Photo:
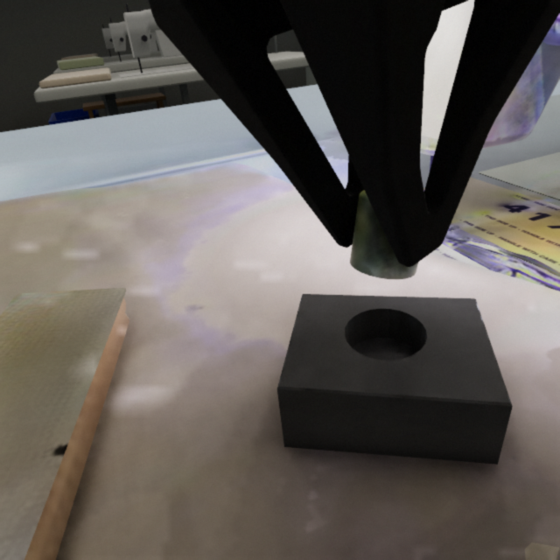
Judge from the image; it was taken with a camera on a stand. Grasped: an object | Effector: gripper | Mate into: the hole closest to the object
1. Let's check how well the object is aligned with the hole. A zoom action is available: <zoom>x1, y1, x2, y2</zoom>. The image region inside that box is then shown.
<zoom>290, 210, 470, 390</zoom>
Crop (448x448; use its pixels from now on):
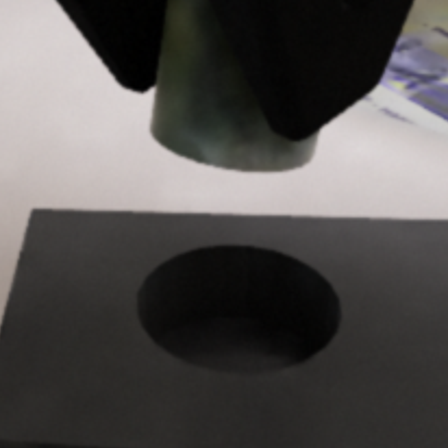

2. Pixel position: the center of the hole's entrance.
[236, 304]

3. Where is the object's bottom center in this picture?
[230, 138]

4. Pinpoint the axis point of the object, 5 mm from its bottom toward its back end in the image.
[238, 98]

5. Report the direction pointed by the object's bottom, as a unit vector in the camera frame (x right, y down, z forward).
[-0.08, 0.91, 0.40]

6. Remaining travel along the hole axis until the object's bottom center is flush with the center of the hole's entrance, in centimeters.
2.31 cm

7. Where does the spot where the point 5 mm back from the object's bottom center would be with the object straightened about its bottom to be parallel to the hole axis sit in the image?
[232, 101]

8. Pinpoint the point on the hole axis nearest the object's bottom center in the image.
[243, 146]

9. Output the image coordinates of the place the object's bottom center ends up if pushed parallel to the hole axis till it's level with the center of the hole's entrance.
[225, 294]

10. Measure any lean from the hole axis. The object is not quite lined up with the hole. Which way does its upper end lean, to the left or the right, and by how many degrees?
To the right, 8°

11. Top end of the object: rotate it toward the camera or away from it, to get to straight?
Toward

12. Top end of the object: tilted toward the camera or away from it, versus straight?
Away

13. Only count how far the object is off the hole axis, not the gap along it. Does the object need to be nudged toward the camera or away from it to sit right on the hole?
Toward it

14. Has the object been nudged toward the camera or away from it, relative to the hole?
Away from it

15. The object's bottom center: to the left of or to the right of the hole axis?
left

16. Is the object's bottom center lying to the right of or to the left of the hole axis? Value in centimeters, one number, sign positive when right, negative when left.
-0.15
